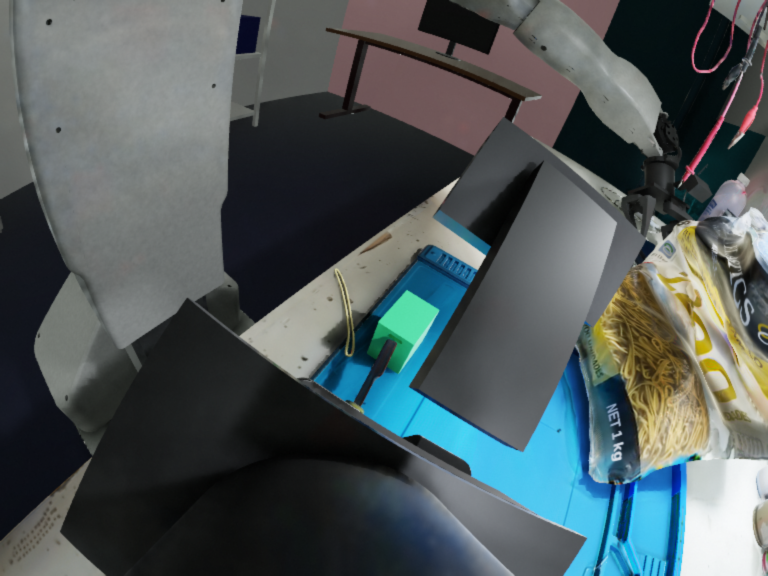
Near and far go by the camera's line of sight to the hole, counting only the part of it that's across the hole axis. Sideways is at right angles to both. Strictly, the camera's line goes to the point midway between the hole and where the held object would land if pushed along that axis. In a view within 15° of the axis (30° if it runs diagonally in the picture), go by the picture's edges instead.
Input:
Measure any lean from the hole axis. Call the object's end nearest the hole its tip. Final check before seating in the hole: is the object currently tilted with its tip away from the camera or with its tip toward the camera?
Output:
It is tilted with its tip 6° toward the camera.

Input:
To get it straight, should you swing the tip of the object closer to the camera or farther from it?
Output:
farther

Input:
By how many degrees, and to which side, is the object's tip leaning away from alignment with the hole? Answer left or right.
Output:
8 degrees, left
